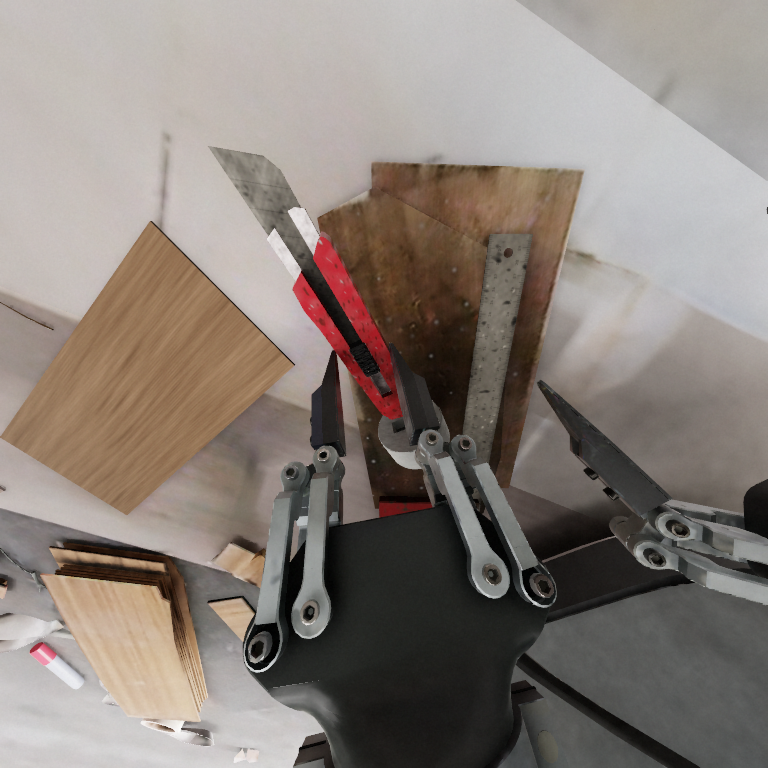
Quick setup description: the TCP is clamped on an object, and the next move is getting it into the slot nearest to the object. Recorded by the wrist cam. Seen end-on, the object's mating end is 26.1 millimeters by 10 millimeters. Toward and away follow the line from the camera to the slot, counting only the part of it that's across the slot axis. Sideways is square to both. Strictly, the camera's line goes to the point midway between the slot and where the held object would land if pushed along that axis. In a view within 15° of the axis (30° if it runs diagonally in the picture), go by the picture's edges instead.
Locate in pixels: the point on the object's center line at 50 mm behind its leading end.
(377, 368)

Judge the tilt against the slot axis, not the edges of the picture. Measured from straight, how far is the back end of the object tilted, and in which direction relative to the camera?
3°, toward the camera

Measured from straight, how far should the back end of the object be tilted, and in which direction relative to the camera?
3°, away from the camera

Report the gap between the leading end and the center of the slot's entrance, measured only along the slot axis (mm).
11.7 mm

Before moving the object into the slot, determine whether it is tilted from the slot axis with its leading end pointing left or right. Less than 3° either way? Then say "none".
none

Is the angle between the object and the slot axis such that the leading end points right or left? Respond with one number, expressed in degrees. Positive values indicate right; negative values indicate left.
0

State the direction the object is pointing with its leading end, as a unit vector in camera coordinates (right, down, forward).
[0.39, 0.64, 0.67]

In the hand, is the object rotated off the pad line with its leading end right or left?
Right

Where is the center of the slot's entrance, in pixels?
(408, 422)

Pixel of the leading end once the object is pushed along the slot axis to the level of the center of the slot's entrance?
(408, 420)

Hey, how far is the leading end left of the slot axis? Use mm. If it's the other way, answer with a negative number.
-0.9
